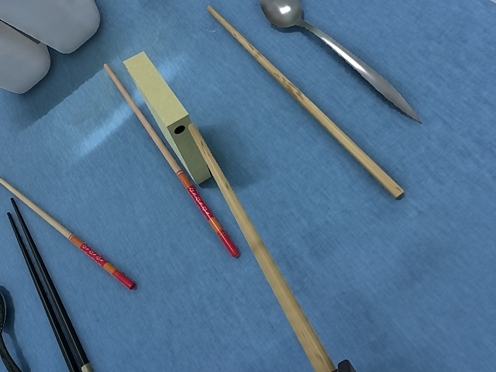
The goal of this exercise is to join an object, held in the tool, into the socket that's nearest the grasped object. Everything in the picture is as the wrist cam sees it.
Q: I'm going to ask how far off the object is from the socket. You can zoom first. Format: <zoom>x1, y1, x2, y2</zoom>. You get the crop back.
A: <zoom>150, 90, 250, 190</zoom>
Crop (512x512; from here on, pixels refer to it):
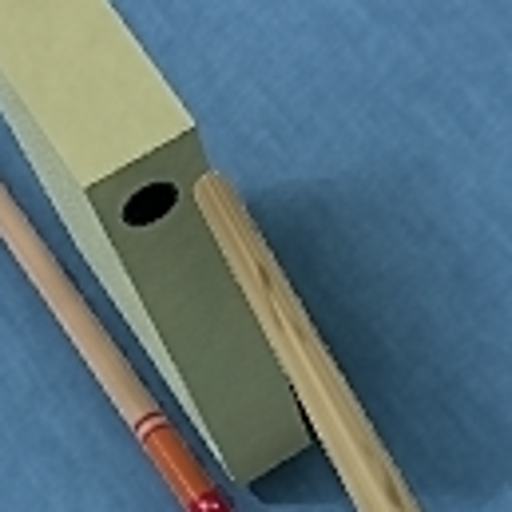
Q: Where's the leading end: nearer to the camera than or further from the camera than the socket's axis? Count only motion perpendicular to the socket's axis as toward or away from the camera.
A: nearer
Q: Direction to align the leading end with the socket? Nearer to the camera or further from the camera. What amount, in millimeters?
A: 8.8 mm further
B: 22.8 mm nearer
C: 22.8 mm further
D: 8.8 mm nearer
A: A
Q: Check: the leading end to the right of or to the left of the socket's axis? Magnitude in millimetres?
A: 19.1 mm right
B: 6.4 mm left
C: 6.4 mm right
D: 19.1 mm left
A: C
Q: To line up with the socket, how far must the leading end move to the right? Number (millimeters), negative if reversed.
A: -6.4
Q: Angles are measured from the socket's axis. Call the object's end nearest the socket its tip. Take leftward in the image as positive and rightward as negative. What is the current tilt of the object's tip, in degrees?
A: -5.2°
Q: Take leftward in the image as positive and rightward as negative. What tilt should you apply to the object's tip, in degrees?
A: 5.2°
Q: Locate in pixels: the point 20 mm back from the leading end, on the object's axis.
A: (285, 322)
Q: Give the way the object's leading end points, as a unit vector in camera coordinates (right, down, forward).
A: [-0.46, -0.77, 0.44]
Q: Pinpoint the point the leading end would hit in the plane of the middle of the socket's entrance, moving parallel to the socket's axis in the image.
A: (171, 131)
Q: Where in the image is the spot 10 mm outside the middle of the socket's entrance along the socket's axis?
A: (195, 269)
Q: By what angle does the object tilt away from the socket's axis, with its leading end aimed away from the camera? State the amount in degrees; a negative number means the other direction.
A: 8.1
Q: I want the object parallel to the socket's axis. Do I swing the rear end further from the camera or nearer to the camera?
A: further
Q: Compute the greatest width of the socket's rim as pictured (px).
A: 53 px
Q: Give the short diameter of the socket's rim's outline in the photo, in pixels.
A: 31 px
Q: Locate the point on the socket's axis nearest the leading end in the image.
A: (185, 255)
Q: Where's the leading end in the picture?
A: (208, 183)
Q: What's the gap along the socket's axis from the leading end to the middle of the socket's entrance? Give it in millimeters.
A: 7.8 mm
